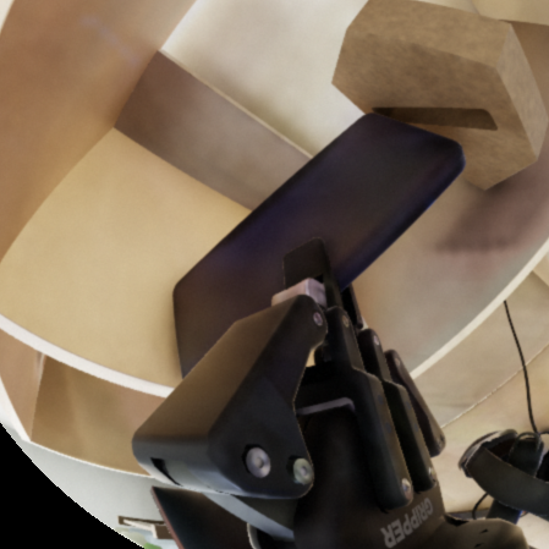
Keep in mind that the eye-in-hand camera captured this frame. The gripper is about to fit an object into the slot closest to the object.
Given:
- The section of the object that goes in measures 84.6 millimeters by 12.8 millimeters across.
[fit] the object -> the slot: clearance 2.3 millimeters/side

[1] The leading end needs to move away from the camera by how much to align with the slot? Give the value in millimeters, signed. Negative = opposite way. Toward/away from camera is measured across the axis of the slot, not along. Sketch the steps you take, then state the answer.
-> Leading end at (413, 129), slot at (425, 115)
Gap along the axis ≈ 11.3 mm
Pushed straight in, it lands at (421, 113)
Its miss has a component of 0.3 px toward the camera
Scale that way ≈ 0.75 px/mm
Offset = 0.3 / 0.75 = 0.4 mm
Answer: +0.4
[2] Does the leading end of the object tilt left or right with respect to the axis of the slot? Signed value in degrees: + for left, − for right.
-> -18
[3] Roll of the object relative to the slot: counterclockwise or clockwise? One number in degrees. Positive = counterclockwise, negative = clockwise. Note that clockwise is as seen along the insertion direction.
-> -4
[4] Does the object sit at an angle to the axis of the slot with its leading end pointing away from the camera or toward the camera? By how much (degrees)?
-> Away, 3°
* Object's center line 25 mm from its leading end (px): (382, 158)
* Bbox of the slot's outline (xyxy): [372, 107, 497, 130]
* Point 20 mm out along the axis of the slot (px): (410, 144)
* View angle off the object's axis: 66°
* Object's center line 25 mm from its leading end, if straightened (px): (393, 167)
